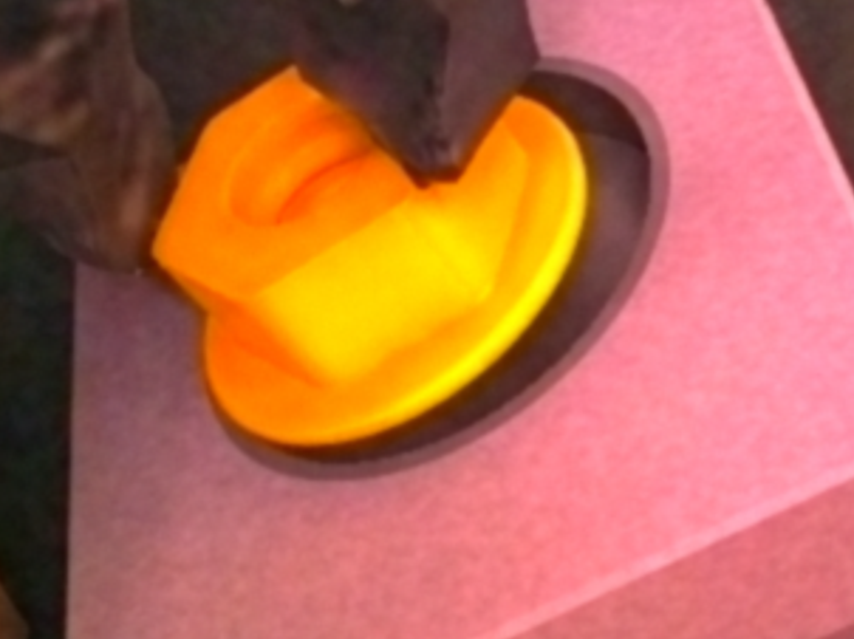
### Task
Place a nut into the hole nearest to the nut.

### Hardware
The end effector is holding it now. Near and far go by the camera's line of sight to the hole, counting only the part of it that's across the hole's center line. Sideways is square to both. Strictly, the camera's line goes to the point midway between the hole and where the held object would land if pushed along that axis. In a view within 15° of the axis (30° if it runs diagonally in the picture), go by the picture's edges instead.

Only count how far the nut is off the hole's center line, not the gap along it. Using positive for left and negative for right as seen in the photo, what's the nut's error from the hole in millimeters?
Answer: +2.6 mm

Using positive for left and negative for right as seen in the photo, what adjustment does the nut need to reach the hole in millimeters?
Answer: -2.6 mm

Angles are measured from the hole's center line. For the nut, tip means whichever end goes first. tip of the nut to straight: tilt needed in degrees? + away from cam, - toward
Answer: +1.5°

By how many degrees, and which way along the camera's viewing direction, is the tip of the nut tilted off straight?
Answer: 1.5° toward the camera

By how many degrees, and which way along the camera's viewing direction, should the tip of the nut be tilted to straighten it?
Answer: 1.5° away from the camera

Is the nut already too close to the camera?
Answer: Yes

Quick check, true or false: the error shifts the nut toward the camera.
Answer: True
